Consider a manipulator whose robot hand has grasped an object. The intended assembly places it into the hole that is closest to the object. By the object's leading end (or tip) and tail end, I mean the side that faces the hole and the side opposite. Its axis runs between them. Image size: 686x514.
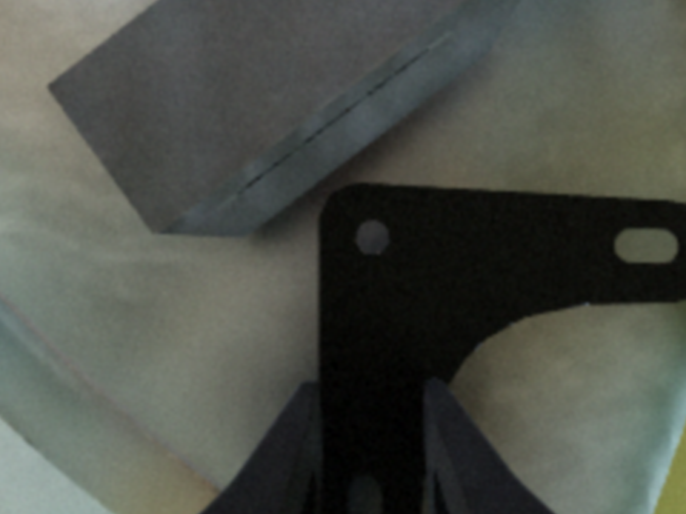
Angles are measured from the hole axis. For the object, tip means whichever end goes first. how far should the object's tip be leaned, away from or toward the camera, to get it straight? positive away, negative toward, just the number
+2°
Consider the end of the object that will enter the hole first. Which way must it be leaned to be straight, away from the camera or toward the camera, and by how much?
Away from the camera, 2°
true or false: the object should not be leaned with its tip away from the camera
false
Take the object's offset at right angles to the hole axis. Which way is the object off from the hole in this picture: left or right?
left
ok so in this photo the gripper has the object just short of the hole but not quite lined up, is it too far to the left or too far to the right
too far to the left
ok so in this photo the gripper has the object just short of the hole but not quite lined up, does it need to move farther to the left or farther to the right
farther to the right
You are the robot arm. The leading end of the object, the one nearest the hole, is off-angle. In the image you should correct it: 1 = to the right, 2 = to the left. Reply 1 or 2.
1
